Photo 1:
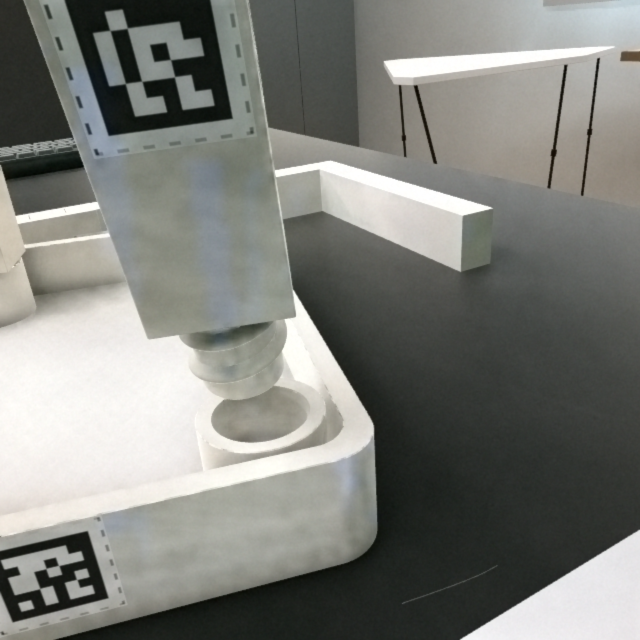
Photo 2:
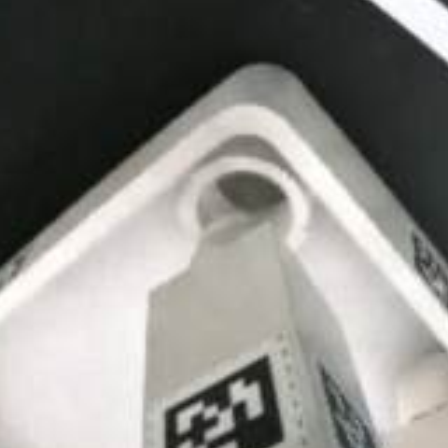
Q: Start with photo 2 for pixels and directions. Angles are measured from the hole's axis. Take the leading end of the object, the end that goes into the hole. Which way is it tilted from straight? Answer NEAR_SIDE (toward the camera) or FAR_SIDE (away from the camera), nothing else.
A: FAR_SIDE
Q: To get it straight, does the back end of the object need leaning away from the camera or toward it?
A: Away from the camera
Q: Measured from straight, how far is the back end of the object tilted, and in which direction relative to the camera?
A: 7°, toward the camera
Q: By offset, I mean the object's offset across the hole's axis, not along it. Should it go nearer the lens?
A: Yes
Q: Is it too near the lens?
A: No
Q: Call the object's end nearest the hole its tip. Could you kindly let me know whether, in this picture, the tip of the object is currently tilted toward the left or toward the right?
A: The tip is tilted toward the left.
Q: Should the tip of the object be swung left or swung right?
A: It should be swung right.
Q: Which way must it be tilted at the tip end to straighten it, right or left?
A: right
